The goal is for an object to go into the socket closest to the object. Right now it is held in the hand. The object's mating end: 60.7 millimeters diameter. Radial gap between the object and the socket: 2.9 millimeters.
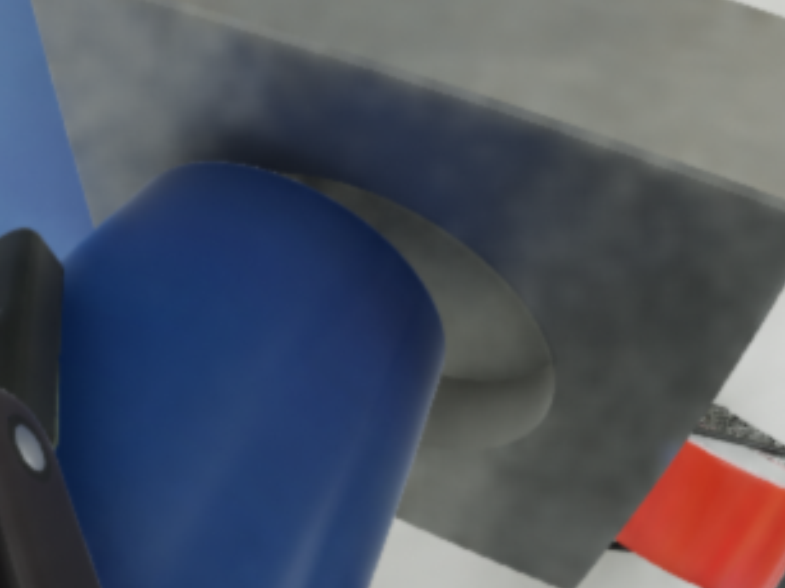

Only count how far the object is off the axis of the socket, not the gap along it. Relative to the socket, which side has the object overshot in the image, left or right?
Left
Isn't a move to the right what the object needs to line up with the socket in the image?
Yes
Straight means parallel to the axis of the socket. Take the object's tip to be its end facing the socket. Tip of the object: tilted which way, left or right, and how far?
2.0° to the left
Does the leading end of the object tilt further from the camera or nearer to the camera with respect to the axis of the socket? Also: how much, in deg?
further, 2.5°
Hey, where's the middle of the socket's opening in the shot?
(361, 329)
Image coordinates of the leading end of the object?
(283, 293)
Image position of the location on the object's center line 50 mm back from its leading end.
(114, 545)
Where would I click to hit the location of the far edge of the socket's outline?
(307, 397)
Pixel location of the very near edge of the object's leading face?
(338, 194)
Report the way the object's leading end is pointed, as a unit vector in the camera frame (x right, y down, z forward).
[0.48, -0.61, 0.63]
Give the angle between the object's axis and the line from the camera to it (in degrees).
57.3°
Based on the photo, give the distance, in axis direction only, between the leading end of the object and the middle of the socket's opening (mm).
2.5 mm
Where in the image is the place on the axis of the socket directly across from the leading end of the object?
(354, 340)
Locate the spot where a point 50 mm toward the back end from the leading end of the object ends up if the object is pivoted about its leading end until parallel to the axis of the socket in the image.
(102, 541)
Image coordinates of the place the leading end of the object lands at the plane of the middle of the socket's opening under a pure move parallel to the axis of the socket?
(291, 282)
